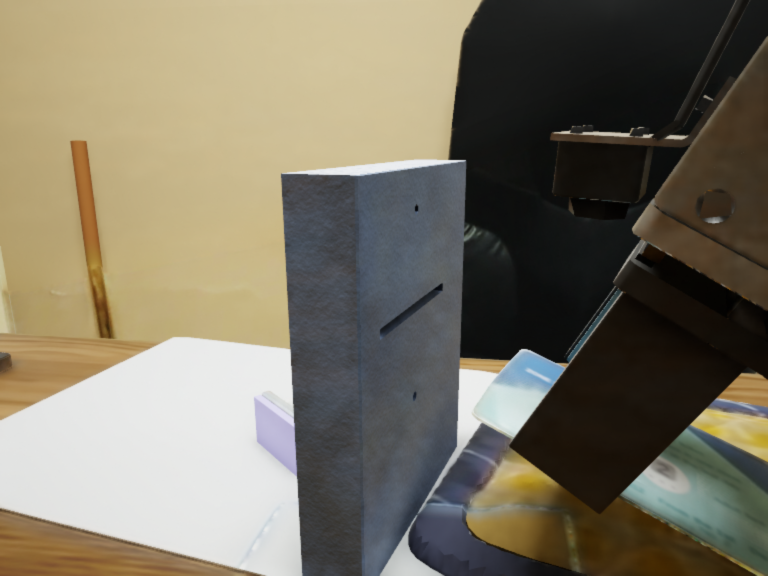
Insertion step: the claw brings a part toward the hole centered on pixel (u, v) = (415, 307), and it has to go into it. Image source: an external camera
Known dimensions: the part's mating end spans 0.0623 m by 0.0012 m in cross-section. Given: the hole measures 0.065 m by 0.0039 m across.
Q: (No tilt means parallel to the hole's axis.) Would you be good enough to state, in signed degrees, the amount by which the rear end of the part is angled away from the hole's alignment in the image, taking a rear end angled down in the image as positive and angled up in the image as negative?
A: +18°
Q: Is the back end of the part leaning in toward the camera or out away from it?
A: away
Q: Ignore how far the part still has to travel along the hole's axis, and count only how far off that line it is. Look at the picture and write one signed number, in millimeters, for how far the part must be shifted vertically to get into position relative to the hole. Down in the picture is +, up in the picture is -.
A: -21 mm
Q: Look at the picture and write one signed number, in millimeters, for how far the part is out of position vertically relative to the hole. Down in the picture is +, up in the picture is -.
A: +21 mm
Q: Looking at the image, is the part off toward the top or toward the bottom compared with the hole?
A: It's off toward the bottom of the image.
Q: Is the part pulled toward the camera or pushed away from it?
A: pushed
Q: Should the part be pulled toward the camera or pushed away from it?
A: pulled
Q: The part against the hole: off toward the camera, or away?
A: away
